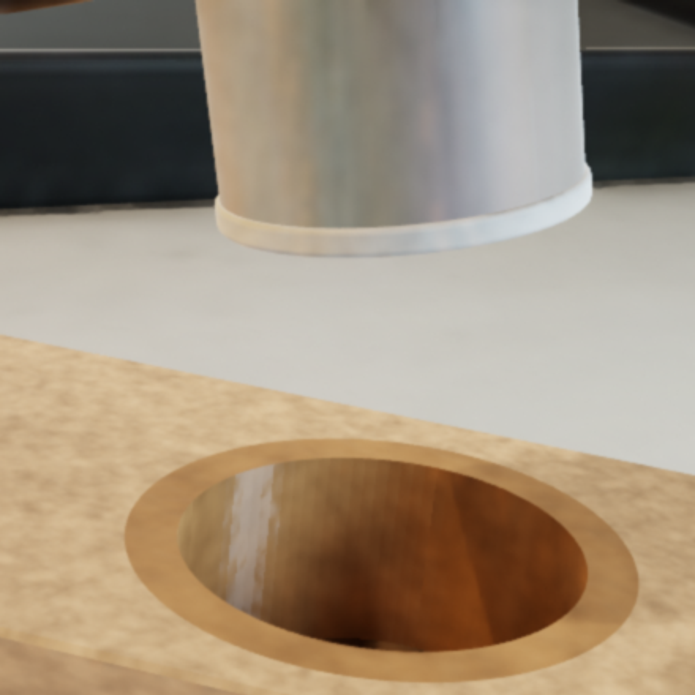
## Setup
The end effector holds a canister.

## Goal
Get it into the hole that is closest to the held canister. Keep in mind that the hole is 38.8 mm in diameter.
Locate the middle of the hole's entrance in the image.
(383,545)

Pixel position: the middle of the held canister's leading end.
(404,208)

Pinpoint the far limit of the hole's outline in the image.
(392,460)

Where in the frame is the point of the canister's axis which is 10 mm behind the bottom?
(394,93)

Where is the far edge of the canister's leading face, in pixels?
(411,166)

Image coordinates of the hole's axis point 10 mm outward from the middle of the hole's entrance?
(395,448)

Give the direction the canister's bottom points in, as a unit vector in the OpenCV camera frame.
[0.08, 0.93, 0.36]

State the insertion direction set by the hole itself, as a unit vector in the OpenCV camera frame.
[-0.11, 0.91, 0.41]

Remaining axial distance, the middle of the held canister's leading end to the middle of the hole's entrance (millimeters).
32 mm

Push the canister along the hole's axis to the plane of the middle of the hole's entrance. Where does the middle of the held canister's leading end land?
(367,535)

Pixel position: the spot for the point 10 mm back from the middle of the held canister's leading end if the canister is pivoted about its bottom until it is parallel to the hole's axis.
(417,94)

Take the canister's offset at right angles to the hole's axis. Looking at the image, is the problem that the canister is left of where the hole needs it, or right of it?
It's left of it.

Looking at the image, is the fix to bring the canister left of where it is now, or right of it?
The fix is to bring it right.

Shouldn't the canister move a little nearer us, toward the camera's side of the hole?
Yes

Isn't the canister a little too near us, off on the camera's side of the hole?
No

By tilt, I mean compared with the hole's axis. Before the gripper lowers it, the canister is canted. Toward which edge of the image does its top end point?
Left

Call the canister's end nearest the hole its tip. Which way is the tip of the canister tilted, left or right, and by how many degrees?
Right, 11 degrees

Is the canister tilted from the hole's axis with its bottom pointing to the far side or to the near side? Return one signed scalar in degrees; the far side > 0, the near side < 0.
-2
